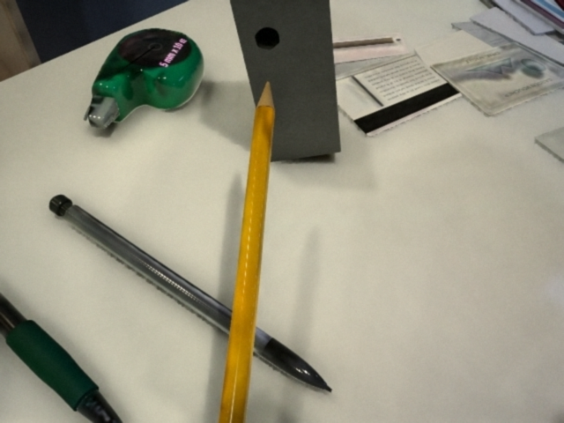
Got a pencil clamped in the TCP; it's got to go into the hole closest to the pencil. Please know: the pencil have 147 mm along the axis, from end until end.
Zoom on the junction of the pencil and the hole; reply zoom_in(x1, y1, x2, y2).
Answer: zoom_in(180, 10, 330, 160)
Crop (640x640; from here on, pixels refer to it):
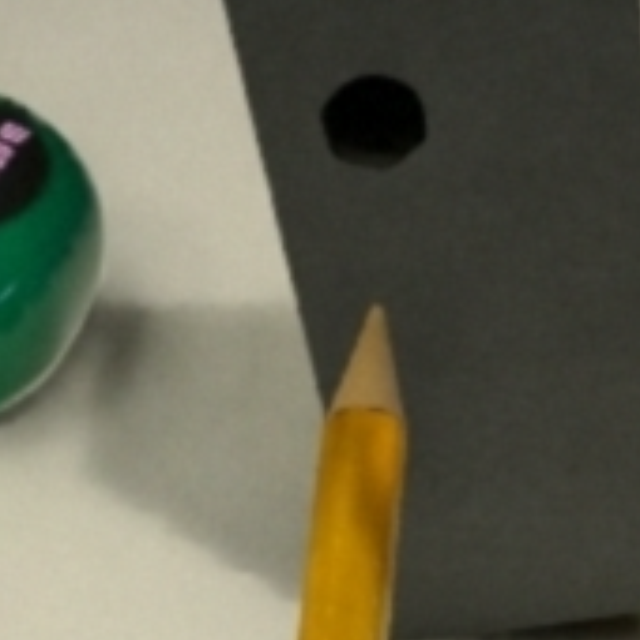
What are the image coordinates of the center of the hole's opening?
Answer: (374, 123)
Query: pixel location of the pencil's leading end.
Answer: (377, 306)
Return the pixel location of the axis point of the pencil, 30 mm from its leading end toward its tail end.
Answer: (348, 586)
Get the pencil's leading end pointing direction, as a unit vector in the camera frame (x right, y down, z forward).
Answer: [0.07, -0.89, 0.45]
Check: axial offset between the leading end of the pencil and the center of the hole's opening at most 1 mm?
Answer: no
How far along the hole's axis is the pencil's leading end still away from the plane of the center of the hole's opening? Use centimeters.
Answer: 2.7 cm
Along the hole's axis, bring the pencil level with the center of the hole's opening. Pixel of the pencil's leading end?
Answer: (368, 141)
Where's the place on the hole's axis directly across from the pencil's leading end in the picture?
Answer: (383, 289)
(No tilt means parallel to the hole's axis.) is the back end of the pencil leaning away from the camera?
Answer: yes
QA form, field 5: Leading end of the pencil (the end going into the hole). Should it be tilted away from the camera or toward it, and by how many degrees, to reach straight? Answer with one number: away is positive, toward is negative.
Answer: 13°
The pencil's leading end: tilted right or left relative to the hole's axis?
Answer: right
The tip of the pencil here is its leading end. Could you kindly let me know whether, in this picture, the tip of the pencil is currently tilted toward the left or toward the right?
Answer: The tip is tilted toward the right.
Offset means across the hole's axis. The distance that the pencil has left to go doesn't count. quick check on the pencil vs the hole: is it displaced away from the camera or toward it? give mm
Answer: away from the camera, 2 mm
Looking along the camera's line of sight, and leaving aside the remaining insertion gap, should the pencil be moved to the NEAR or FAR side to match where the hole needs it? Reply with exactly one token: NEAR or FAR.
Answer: NEAR
